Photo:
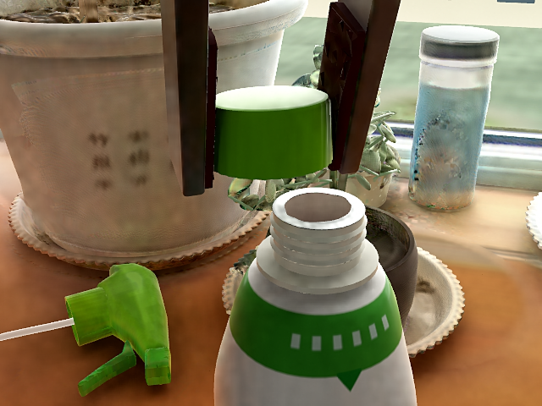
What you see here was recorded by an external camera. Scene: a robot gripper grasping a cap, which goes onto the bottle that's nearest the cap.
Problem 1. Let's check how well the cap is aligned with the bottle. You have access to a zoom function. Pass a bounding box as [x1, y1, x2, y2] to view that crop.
[120, 80, 410, 370]
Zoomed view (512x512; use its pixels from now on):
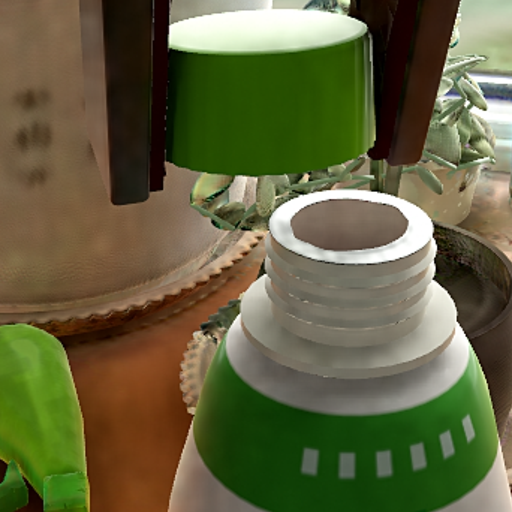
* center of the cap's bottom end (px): (265, 141)
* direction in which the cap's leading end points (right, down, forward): [0.04, 0.94, 0.35]
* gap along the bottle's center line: 15.7 mm
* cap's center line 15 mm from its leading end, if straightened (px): (265, 41)
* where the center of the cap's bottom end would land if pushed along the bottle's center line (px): (265, 238)
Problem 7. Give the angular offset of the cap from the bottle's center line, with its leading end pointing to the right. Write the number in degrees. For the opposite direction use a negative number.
2
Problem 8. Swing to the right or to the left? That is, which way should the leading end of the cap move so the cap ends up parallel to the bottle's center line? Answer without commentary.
left
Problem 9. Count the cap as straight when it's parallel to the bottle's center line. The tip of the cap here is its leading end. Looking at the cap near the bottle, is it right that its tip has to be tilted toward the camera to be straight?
No
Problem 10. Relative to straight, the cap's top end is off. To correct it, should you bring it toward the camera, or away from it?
toward
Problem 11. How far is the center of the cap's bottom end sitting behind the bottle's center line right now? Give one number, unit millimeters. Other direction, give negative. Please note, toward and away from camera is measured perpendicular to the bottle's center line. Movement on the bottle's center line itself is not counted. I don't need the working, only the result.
-4.9
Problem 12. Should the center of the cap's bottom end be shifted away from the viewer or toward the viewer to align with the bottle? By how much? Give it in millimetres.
away, 4.9 mm
